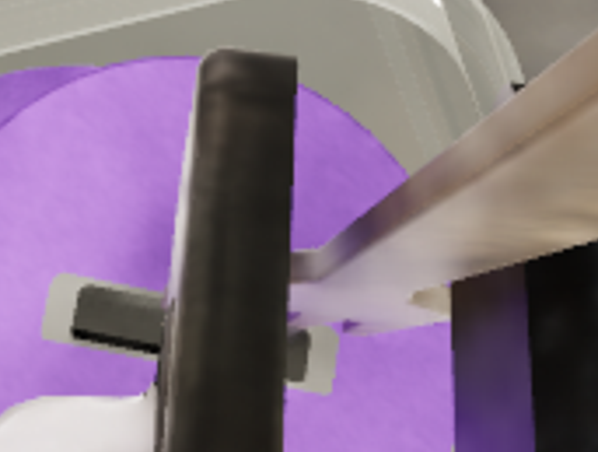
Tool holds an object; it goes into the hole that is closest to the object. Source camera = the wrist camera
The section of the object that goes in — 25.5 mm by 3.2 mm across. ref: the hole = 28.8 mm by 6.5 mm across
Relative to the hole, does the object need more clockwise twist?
Yes.

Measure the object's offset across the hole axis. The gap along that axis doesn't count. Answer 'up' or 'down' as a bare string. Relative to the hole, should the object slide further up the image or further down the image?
down

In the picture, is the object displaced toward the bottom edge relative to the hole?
No

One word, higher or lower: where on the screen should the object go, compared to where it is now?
lower

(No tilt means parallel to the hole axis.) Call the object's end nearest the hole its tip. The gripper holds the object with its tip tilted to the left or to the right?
The tip is tilted to the right.

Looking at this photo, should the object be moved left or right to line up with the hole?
It should be moved left.

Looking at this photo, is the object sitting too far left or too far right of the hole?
It's sitting too far right.

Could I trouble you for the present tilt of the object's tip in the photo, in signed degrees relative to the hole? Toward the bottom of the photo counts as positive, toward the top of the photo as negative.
-4°

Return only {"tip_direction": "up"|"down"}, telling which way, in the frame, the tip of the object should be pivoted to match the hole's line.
{"tip_direction": "down"}
